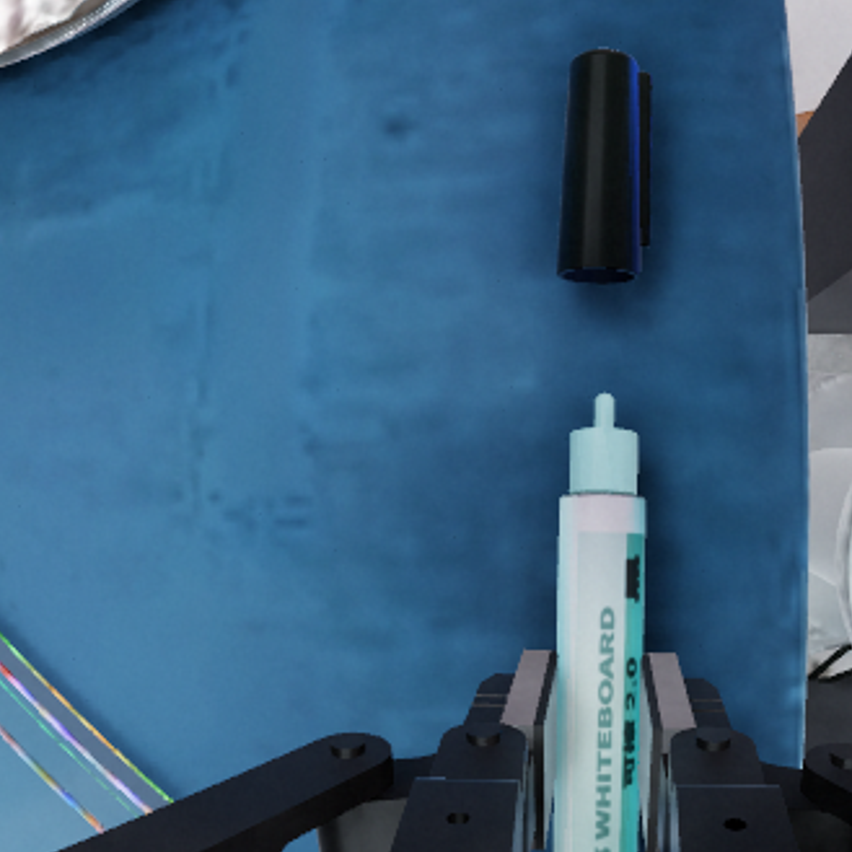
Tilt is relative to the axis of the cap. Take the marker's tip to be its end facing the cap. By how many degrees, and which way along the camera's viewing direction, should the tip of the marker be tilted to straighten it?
8.8° toward the camera

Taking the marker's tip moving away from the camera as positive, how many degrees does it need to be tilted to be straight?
-8.8°

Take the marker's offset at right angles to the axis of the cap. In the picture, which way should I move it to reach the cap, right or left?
left
